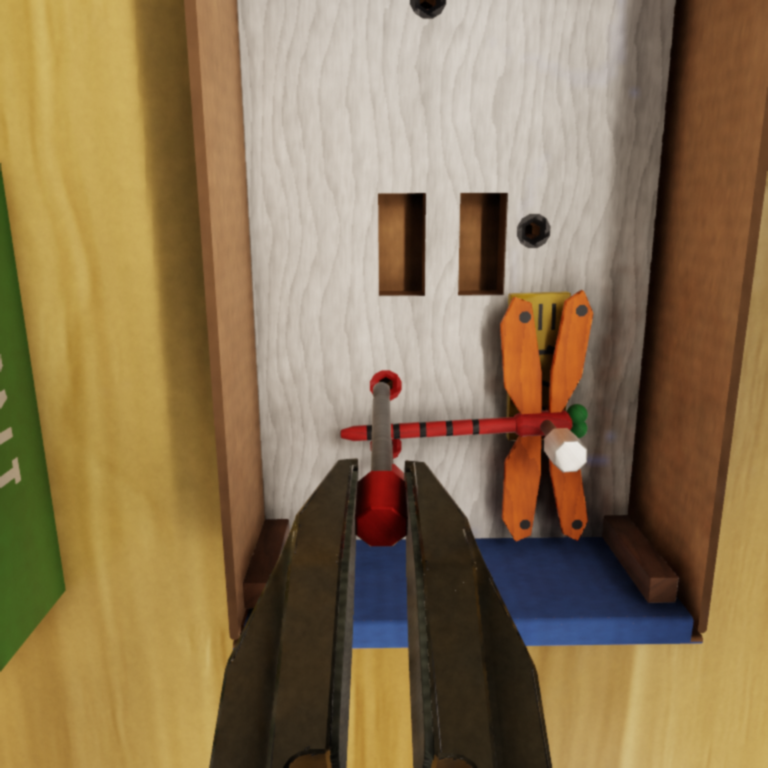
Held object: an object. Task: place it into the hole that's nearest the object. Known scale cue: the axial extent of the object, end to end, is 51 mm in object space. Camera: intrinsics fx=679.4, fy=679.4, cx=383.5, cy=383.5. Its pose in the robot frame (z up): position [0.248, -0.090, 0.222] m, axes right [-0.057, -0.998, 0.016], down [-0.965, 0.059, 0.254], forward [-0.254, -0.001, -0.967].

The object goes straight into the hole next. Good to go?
Not yet. Tilt the object's back end 14° up in the image, pivoting on its leading end. Move the object 0.002 m right and 0.014 m down in the image. Then push it straight in.
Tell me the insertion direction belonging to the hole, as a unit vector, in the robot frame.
[0.00, 0.00, -1.00]
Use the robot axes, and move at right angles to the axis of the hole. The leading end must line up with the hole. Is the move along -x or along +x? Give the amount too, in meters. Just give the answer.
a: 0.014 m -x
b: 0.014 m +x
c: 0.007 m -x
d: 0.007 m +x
a
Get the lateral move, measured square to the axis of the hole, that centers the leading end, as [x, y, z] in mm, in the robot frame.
[-13.8, -1.2, 0.0]
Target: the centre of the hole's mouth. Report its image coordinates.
[385, 385]
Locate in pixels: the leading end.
[381, 384]
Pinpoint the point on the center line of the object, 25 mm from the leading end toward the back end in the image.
[381, 443]
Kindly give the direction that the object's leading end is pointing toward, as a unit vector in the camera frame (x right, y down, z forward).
[0.00, -0.48, 0.88]
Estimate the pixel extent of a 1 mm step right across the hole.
3.2
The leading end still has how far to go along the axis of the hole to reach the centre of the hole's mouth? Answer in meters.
Can't tell exactly from nearly end-on: roughly 0.041 to 0.063 m. A look from the side would settle it.
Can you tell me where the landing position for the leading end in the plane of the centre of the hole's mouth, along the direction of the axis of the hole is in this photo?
[379, 342]
